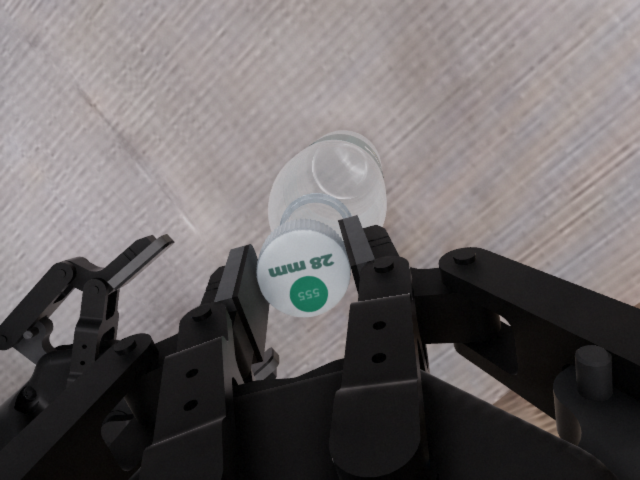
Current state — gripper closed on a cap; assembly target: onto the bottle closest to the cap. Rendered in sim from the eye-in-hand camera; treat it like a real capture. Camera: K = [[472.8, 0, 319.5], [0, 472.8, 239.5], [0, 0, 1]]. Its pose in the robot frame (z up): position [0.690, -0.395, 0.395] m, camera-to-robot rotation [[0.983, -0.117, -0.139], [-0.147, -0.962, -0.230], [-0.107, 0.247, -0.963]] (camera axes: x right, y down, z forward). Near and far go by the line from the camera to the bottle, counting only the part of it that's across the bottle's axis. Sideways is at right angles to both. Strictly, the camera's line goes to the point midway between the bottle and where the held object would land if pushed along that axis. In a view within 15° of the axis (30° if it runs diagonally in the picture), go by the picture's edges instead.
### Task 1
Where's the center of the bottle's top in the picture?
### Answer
(312, 242)

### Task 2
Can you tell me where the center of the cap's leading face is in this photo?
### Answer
(304, 262)

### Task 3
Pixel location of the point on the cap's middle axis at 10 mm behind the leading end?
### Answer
(303, 270)

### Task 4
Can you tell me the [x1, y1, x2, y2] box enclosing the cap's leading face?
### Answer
[259, 218, 348, 303]

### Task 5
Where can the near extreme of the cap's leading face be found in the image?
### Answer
(323, 222)

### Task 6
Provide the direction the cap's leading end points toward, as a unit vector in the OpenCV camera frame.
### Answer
[-0.01, -0.24, 0.97]

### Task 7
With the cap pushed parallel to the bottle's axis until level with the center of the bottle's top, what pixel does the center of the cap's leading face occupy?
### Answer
(311, 246)

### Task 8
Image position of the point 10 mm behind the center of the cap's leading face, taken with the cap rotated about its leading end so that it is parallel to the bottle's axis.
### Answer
(299, 271)

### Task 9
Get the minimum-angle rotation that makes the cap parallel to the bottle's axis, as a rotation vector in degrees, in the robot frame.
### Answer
[-1, -7, 0]

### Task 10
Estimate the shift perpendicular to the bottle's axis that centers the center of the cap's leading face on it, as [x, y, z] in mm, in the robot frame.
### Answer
[0.7, 1.7, 0.0]

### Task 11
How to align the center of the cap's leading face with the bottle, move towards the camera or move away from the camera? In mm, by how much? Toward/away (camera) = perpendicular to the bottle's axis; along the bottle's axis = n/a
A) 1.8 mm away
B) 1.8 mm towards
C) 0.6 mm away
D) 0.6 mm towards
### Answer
B

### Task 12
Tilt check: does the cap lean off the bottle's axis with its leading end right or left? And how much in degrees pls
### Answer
left, 6°

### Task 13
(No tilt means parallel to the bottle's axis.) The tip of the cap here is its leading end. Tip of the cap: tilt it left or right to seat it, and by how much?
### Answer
Right by 6°
